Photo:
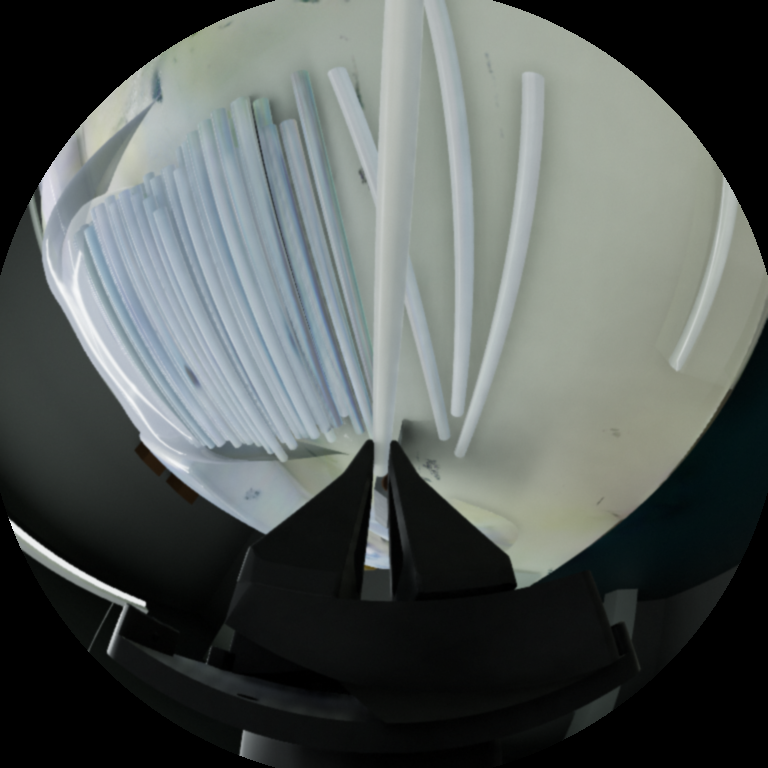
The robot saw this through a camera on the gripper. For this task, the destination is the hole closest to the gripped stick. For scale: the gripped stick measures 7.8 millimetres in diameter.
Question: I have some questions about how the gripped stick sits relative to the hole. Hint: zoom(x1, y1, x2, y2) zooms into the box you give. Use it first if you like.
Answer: zoom(330, 410, 430, 510)
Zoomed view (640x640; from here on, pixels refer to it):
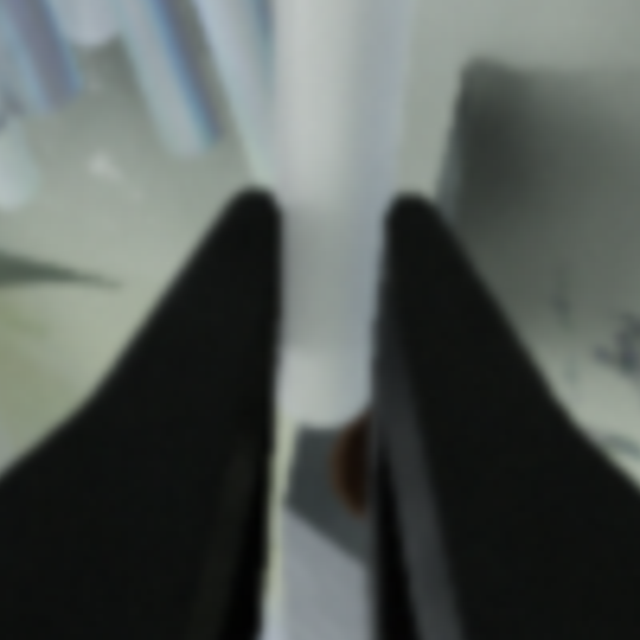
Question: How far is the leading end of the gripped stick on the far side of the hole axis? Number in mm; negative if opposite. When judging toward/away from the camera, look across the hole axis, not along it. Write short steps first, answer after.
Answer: Leading end at (322, 385), hole at (400, 466)
Gap along the axis ≈ 26.2 mm
Pushed straight in, it lands at (320, 520)
Its miss has a component of 58.6 px towards the camera
Scale that way ≈ 10.0 px/mm
Offset = 58.6 / 10.0 = 5.9 mm
Answer: -5.9
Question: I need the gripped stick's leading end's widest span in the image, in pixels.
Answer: 101
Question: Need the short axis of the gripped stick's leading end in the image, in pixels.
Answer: 87
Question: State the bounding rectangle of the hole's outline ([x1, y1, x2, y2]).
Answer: [337, 411, 463, 523]
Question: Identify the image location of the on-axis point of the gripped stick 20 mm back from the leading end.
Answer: (330, 246)
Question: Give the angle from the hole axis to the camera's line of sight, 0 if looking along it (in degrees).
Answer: 25
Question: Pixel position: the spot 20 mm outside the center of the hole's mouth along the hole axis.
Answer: (411, 362)
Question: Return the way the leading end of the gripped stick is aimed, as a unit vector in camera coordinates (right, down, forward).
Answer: [-0.04, 0.71, 0.70]
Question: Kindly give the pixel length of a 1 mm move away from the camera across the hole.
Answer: 9.8
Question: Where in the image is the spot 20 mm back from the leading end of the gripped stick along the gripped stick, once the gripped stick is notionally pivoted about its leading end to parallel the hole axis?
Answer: (325, 246)
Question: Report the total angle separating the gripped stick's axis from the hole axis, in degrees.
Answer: 1
